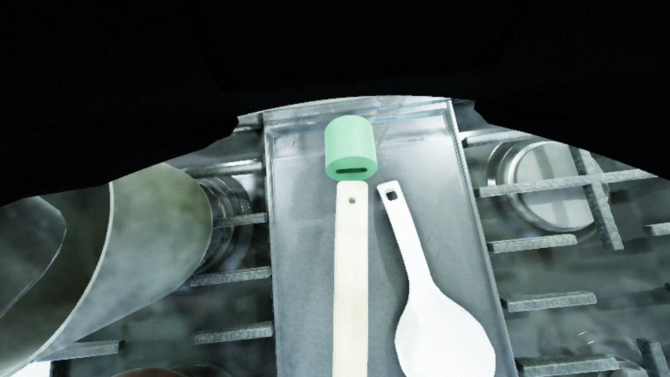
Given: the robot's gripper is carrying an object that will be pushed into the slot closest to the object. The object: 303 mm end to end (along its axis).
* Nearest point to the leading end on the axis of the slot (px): [352, 182]
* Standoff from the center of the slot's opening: 11 mm

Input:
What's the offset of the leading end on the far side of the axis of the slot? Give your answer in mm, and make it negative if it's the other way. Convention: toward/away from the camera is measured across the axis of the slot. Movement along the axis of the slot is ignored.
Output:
0
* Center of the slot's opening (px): [351, 170]
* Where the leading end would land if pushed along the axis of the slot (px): [351, 170]
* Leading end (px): [352, 182]
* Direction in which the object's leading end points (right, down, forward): [0.04, -0.92, 0.40]
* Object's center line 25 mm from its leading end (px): [352, 209]
